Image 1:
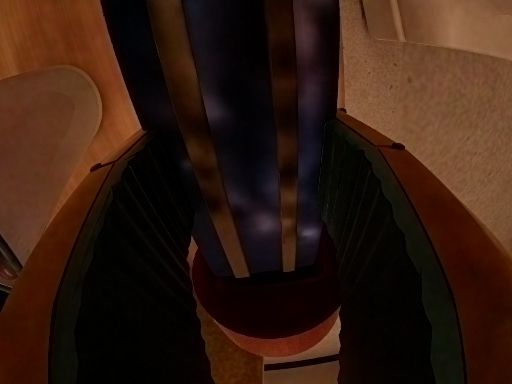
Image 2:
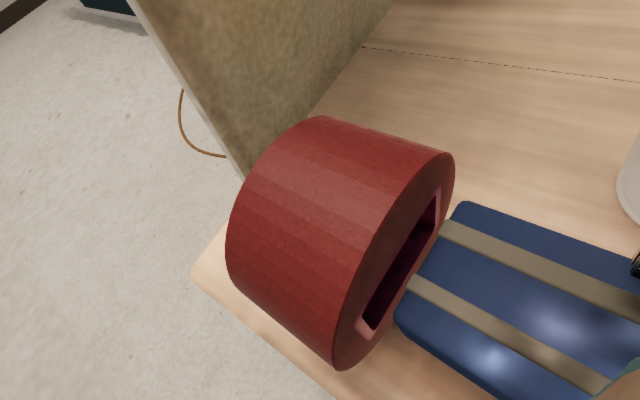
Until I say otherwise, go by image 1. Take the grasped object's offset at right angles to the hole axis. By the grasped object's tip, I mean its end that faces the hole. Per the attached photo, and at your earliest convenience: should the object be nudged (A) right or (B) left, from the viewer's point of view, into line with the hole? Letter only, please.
A
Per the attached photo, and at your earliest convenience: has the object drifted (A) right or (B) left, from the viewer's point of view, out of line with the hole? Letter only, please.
B
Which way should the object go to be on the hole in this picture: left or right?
right
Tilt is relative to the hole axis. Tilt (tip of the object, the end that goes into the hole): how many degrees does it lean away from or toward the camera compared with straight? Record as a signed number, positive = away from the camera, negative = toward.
4°
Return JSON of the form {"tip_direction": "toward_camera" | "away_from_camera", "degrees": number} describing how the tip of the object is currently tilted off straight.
{"tip_direction": "away_from_camera", "degrees": 4}
